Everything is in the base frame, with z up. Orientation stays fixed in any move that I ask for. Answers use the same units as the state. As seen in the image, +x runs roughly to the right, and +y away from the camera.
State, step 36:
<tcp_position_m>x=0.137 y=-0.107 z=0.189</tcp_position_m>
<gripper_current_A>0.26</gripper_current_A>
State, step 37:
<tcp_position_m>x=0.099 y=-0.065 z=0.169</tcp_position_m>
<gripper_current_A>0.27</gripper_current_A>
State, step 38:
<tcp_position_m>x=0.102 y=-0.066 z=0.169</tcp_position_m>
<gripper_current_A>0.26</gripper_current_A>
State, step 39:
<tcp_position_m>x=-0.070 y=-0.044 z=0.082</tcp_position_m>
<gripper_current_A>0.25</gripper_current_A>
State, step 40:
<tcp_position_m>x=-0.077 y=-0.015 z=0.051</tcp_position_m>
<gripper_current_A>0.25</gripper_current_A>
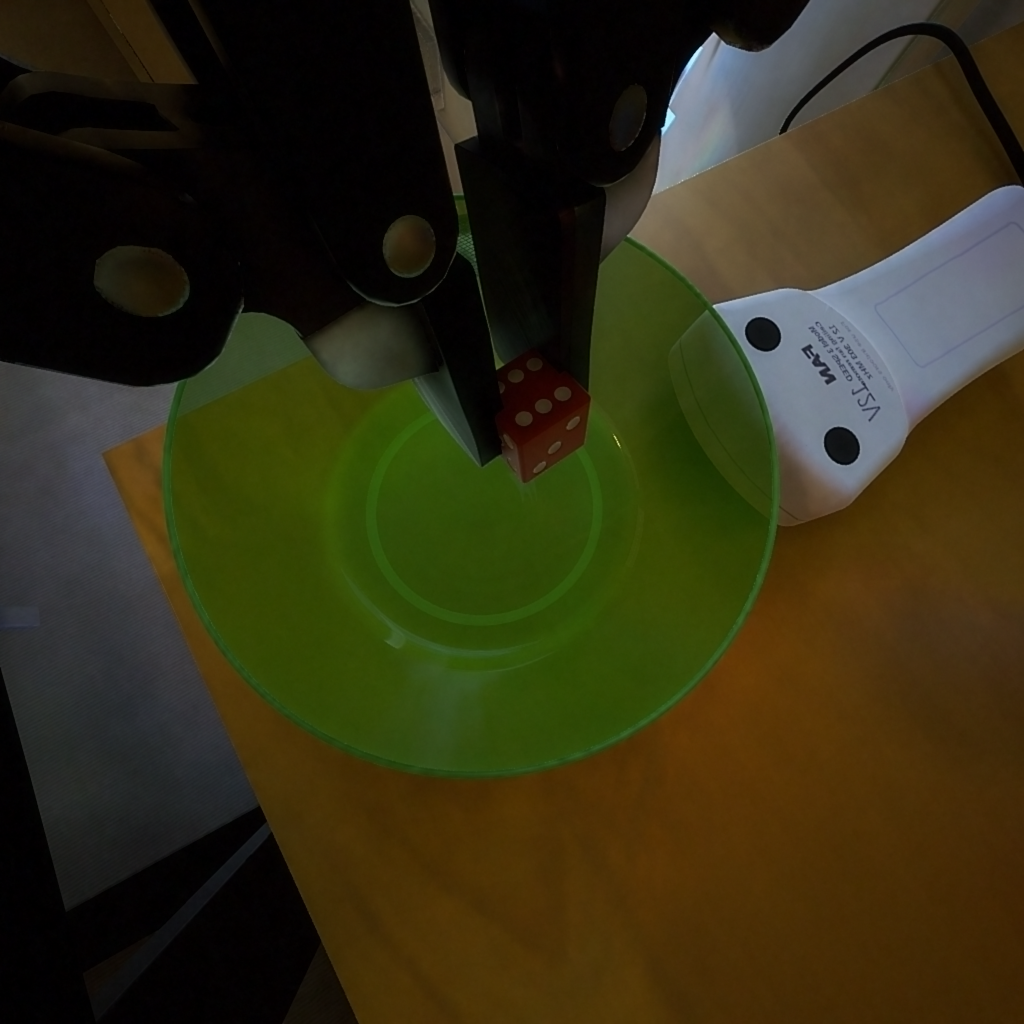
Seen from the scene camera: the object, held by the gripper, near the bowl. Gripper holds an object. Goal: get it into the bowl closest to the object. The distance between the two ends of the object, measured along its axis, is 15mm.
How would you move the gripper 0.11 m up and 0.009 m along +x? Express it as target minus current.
x=0.009 y=0.000 z=0.110
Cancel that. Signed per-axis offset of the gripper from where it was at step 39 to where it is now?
x=-0.007 y=0.029 z=-0.031
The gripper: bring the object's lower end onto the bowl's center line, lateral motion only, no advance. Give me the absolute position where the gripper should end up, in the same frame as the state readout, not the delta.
x=-0.087 y=-0.015 z=0.051
